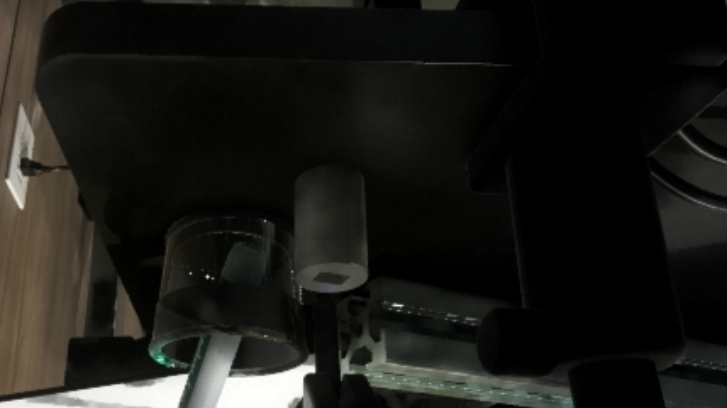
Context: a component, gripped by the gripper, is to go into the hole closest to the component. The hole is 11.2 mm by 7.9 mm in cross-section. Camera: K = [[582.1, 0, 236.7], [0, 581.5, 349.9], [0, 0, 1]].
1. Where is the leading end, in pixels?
[323, 301]

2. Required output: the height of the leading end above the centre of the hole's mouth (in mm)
8.3

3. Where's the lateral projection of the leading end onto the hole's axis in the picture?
[331, 301]

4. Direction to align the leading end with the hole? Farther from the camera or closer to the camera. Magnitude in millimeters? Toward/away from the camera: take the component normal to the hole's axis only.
0.4 mm closer

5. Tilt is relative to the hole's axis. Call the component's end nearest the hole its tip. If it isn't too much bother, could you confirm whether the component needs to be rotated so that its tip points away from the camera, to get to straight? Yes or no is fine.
No

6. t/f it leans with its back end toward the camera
true

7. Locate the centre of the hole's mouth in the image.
[331, 278]

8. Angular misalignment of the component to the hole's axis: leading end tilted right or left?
left

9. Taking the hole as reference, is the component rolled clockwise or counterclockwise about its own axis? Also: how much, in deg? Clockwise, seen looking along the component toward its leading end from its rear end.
Hard to tell from this view: somewhere between 1 degree clockwise and 34 degrees counterclockwise. I'd look again from closer, or from another side.

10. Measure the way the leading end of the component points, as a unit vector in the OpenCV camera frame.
[0.03, -0.86, 0.50]

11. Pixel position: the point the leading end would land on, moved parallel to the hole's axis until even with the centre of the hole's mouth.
[323, 279]
